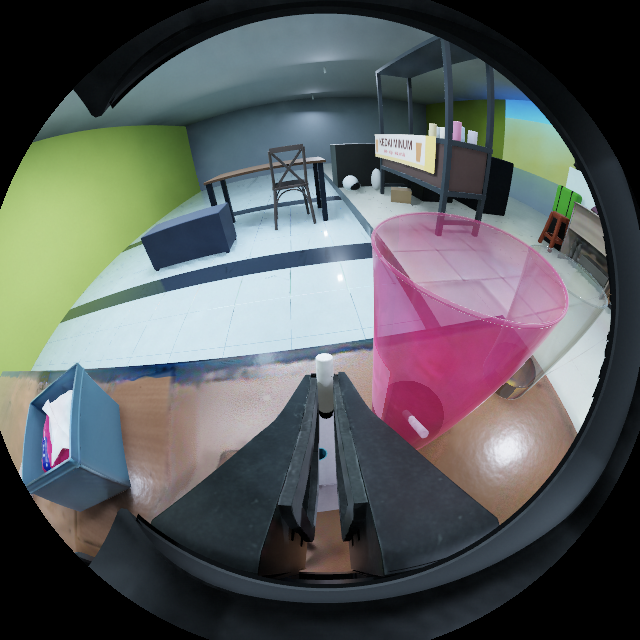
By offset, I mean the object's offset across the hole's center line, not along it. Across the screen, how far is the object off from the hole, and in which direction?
4.2 mm to the right
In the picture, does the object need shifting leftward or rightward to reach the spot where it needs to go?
It needs shifting leftward.
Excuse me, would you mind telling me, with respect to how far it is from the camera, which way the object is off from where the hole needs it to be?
Too near the camera
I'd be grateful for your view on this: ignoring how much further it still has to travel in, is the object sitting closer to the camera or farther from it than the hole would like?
closer
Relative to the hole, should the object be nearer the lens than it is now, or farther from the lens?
Farther
